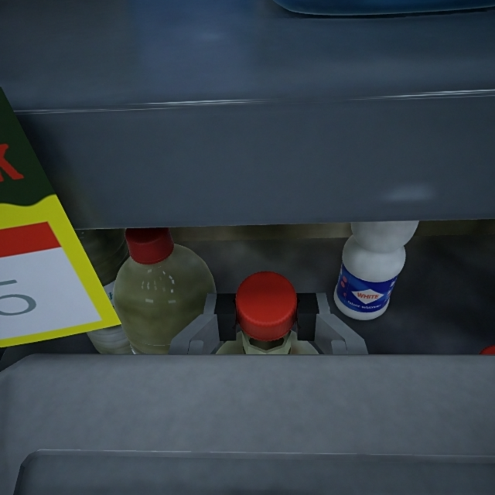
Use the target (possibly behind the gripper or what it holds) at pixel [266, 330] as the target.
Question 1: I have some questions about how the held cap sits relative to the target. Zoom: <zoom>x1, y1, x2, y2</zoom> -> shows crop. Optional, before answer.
<zoom>200, 260, 310, 370</zoom>
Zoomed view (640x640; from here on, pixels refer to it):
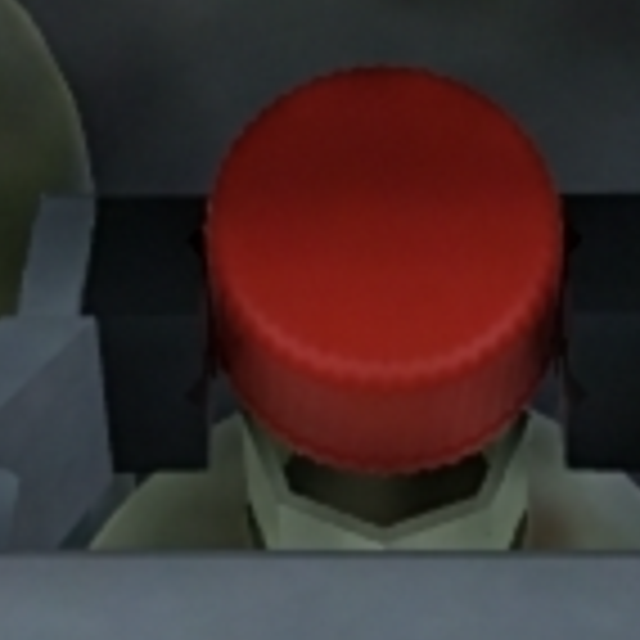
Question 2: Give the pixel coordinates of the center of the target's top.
x=386, y=414
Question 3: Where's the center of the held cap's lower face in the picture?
x=384, y=305
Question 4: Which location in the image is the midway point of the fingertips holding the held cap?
x=383, y=239
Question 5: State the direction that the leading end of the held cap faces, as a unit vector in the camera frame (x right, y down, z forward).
[0.05, 0.54, 0.84]
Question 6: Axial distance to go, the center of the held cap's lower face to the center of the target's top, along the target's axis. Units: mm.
6.8 mm
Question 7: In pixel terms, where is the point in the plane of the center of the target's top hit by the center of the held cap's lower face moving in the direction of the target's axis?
x=385, y=350
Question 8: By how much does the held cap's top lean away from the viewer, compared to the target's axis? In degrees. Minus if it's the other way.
-13
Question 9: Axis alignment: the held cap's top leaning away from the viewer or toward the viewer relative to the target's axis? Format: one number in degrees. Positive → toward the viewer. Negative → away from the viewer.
13
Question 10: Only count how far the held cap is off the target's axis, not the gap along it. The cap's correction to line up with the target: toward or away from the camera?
Toward
